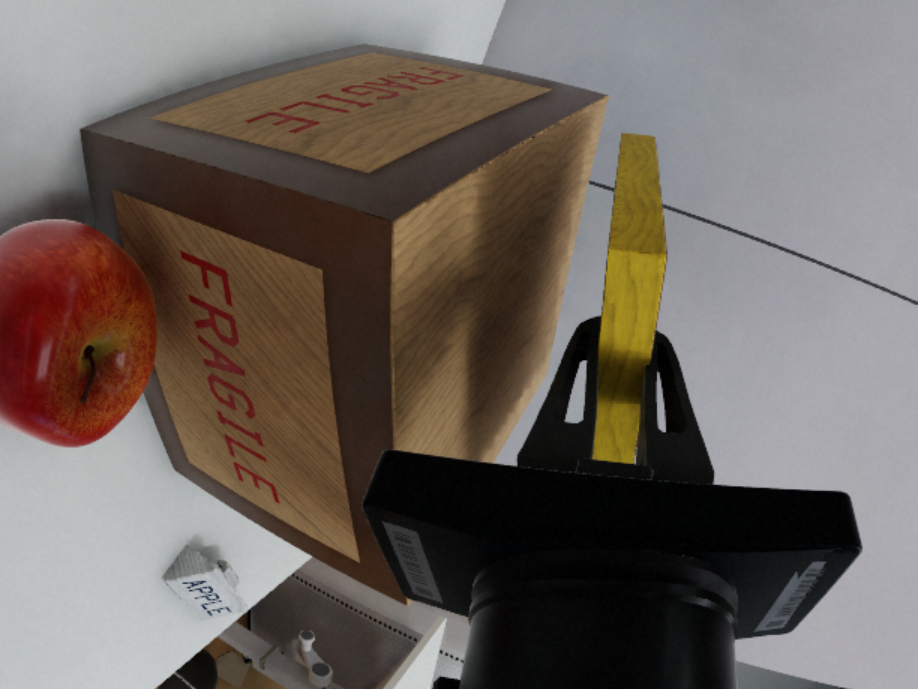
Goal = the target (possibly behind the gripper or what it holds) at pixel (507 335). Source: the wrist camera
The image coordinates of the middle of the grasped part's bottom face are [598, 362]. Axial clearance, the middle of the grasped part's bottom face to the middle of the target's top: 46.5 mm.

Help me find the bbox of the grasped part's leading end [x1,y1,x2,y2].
[575, 132, 621, 594]

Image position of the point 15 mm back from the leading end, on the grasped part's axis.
[632, 365]

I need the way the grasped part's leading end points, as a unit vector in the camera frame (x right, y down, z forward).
[-0.99, -0.10, -0.01]

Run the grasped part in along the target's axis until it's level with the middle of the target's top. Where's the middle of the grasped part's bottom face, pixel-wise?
[500, 327]

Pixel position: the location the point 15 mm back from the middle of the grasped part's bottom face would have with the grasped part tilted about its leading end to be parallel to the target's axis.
[630, 373]

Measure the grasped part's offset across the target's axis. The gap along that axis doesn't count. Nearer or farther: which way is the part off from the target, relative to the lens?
Nearer

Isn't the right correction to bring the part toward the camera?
No

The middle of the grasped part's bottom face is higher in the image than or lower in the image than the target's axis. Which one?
higher

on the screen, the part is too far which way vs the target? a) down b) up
b

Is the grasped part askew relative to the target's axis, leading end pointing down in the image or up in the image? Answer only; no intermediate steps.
down

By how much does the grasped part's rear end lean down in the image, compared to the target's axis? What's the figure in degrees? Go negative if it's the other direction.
-14

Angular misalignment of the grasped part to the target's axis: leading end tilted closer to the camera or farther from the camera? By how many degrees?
closer, 5°

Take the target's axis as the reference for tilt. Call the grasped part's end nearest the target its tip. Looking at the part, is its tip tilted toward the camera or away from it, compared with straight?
toward
